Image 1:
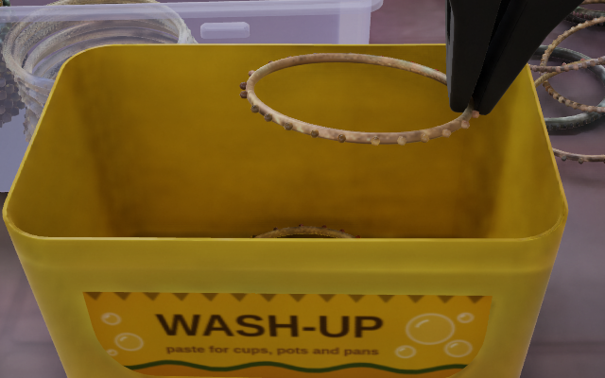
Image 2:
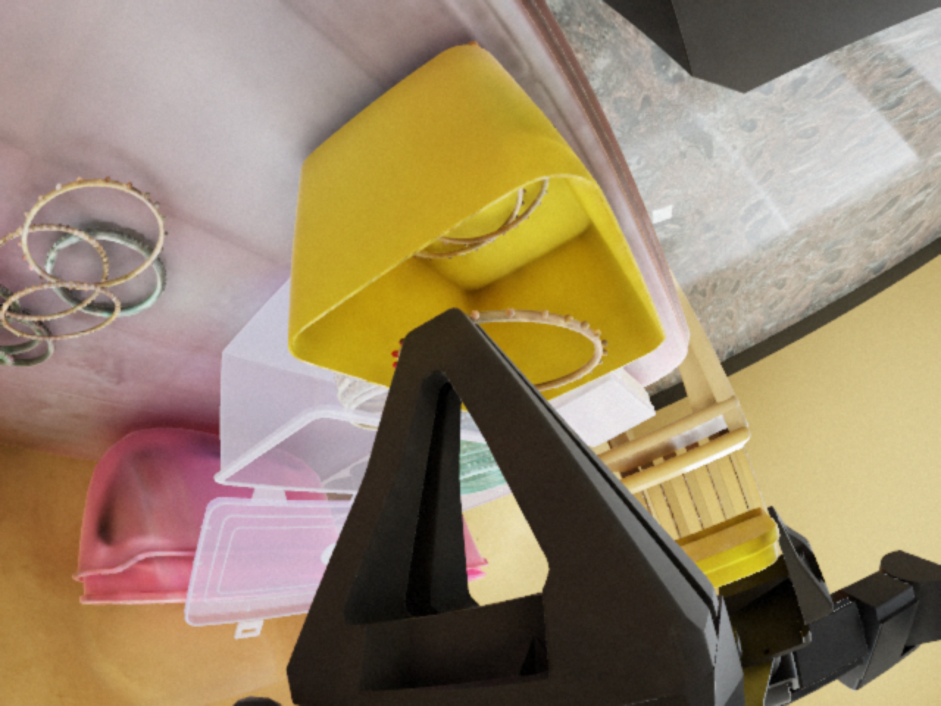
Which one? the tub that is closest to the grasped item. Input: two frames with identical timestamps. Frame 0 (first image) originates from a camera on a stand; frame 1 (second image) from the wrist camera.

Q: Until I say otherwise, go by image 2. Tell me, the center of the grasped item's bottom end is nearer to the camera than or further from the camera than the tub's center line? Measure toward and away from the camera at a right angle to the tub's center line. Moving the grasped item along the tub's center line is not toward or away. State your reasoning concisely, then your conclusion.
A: Image 2: leading end at (500, 357), tub at (524, 346)
Image 1: leading end at (359, 99), tub at (287, 130)
Let g be the gap along the axis, d the offset away from image 2's camera, and s the offset to the right in image 2
s ≈ -7.7 mm
In image 2 it looks 0.7 mm out along the axis: 0.92 g + 0.4 d + 0.01 s = 0.7
In image 1 it looks 17.8 mm across the axis (right is positive): -0.92 d - 0.39 s = 17.8
Solving: g = 7.8 mm, d = -16.1 mm
Answer: nearer
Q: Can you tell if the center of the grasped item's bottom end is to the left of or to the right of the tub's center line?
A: left
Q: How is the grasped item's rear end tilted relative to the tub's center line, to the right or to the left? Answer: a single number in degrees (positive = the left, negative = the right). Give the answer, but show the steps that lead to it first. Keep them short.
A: Leading end at (500, 357)
10 mm back along its center line: (501, 392)
If it were straight, that would be at (510, 390)
The difference has a component of 9.0 px to the left
At about 3.82 px/mm, that's 9.0 / 3.82 = 2.4 mm
Its rear end leans asin(2.4 / 10) = 14° that way, so its leading end points to the right
Answer: +14
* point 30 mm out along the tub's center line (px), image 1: (281, 23)
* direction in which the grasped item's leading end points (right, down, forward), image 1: [-0.06, 0.89, 0.45]
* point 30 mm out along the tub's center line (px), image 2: (555, 436)
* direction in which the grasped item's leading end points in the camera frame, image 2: [-0.03, -0.92, 0.39]
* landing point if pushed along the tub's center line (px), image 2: (491, 332)
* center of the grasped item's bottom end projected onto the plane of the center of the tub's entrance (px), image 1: (358, 125)
